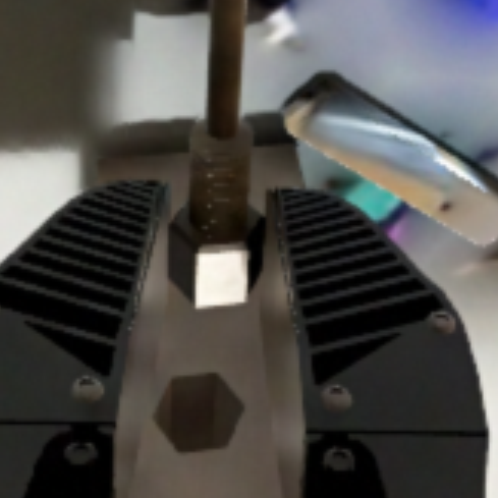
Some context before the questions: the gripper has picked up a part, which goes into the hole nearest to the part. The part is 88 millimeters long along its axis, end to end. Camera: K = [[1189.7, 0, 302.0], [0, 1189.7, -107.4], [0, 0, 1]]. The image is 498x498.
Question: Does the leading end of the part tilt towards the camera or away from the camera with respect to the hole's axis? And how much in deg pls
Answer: towards, 9°

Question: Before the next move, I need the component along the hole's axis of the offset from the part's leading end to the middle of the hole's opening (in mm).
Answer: 34.6 mm

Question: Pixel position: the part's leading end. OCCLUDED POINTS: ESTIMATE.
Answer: (214, 277)

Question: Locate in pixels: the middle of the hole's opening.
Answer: (198, 411)

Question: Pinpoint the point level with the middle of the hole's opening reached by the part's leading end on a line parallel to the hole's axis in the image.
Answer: (207, 395)

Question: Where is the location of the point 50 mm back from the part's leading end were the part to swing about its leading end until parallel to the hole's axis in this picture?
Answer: (227, 59)
